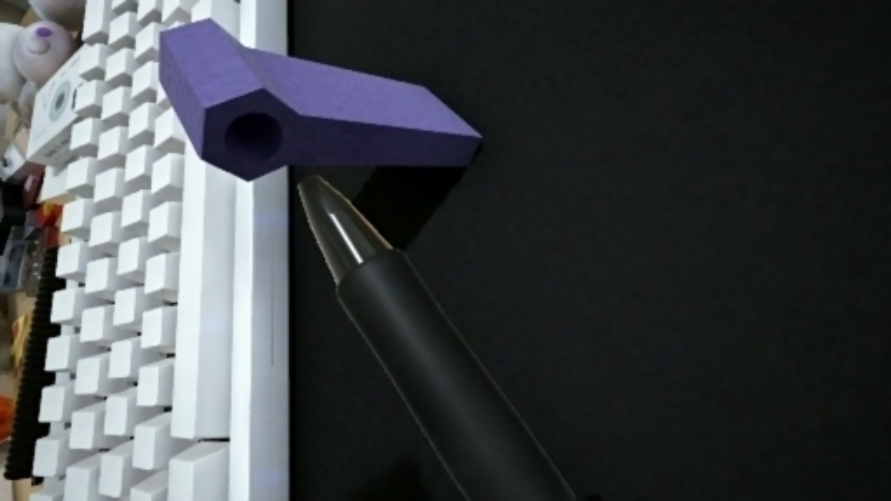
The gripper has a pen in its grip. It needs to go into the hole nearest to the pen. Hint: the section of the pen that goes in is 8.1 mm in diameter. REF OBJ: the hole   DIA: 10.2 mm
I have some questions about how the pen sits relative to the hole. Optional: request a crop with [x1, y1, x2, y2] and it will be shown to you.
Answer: [100, 0, 450, 350]
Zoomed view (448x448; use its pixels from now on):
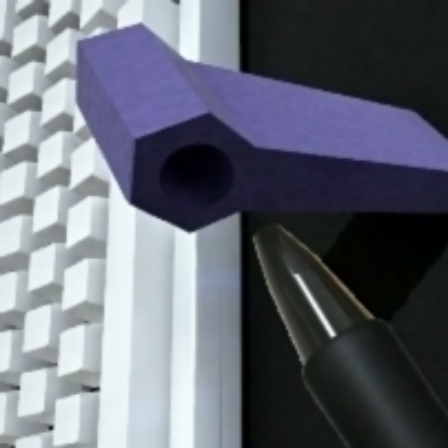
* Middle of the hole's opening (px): (198, 177)
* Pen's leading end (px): (267, 234)
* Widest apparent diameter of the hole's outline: 76 px
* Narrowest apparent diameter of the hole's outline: 64 px
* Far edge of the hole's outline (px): (216, 202)
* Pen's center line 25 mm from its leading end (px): (384, 405)
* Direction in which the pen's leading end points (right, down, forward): [-0.59, -0.78, 0.23]
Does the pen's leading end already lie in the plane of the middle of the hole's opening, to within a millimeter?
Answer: No
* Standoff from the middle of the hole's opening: 20 mm
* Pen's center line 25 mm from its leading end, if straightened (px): (375, 387)
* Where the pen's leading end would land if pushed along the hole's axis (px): (207, 149)
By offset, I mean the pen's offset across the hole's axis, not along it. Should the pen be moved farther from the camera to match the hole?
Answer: Yes
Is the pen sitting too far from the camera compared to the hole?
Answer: No
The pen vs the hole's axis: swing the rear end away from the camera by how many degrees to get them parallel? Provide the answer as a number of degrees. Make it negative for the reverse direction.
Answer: -15
